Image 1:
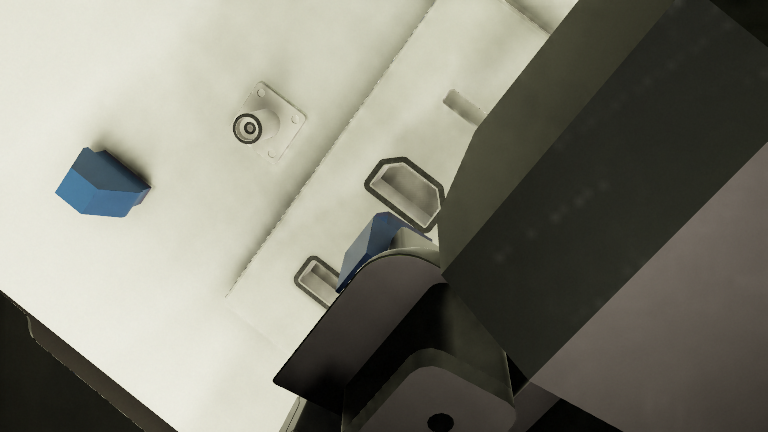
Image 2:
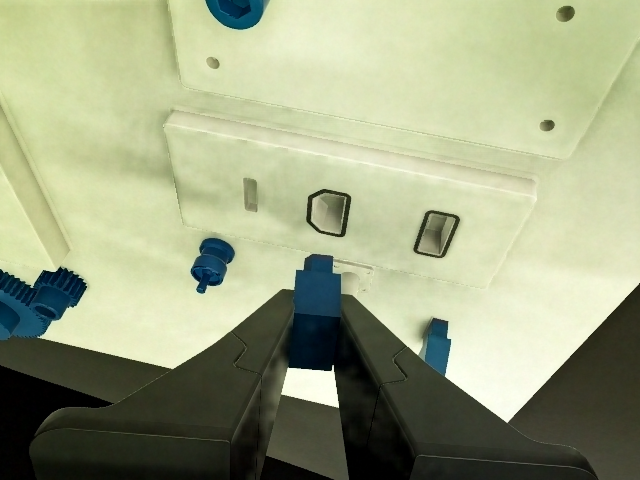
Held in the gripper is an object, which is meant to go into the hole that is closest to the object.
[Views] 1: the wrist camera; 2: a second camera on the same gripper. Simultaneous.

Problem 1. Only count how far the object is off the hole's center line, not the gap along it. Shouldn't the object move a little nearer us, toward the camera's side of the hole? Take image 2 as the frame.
No

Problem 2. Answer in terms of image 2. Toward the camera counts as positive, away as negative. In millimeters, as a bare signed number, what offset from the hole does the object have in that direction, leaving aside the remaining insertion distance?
6.5

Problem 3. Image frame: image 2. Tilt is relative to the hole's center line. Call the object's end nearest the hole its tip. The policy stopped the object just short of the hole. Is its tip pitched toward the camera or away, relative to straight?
Its tip is pitched away from the camera.

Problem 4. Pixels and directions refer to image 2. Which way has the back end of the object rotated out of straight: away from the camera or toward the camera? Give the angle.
Toward the camera, 15°

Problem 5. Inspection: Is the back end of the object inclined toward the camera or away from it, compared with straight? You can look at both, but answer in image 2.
The back end is inclined 15° toward the camera.

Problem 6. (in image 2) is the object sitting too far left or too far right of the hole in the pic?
too far right

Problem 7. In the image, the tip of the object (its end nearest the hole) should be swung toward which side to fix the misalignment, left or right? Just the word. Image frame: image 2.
right

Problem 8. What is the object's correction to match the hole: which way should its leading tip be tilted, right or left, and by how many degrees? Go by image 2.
Right, 8 degrees
